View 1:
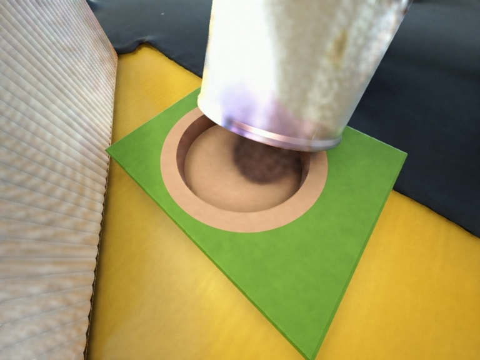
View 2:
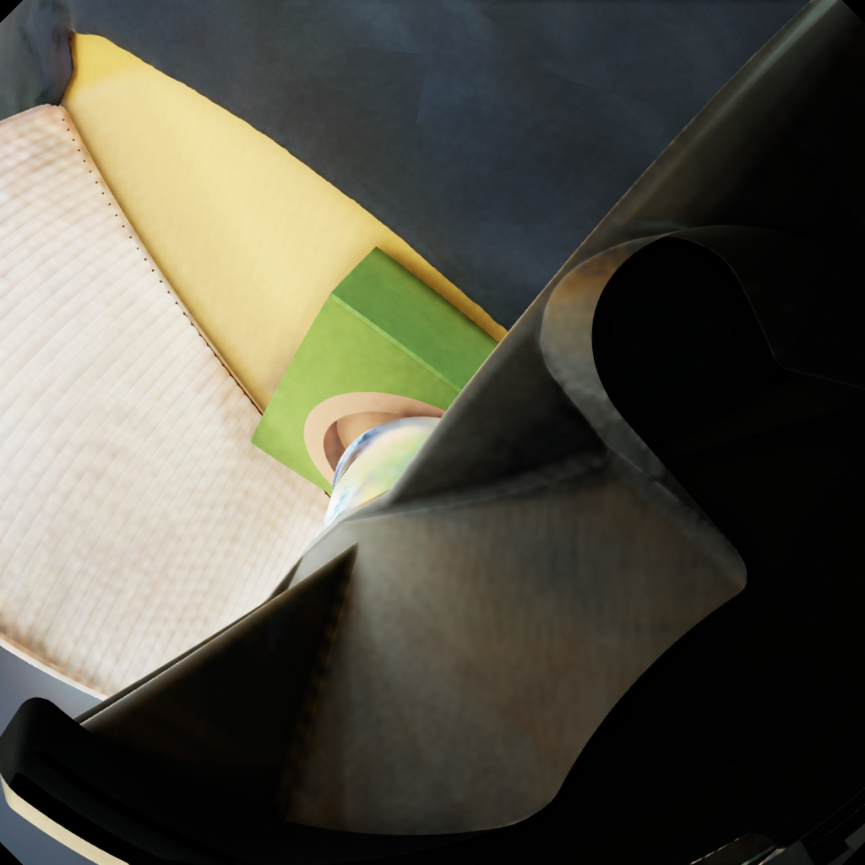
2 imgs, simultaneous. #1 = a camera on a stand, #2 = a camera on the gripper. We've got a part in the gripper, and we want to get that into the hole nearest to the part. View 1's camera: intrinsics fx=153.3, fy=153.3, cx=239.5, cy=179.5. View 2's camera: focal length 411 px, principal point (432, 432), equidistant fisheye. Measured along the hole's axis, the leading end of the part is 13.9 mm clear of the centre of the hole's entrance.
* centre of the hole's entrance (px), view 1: (241, 148)
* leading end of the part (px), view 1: (267, 115)
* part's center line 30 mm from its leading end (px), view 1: (294, 29)
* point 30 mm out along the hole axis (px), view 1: (240, 95)
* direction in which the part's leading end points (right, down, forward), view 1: [-0.20, 0.75, 0.63]
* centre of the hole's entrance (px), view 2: (409, 479)
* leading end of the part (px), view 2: (429, 505)
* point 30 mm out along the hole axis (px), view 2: (382, 548)
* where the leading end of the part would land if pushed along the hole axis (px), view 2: (441, 472)
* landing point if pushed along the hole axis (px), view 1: (264, 136)

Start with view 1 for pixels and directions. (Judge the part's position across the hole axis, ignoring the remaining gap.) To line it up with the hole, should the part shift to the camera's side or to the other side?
the camera's side

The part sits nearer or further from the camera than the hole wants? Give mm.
Further, 9 mm.

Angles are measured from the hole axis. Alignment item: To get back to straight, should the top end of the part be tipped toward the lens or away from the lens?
The top end should be tipped 24° toward the lens.

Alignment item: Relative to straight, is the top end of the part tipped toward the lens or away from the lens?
The top end is tipped 24° away from the lens.

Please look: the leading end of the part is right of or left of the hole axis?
right

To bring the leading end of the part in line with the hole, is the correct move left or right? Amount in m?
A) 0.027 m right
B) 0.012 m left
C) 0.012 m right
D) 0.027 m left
B

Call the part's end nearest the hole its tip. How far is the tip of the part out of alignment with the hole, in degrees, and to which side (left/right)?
11 degrees, left

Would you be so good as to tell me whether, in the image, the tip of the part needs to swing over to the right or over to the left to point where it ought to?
It needs to swing 11° over to the right.

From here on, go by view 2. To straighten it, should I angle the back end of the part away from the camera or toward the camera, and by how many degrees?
Away from the camera, 25 degrees

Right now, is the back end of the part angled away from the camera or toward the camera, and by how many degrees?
Toward the camera, 25 degrees

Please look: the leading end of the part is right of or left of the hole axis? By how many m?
right, 0.010 m
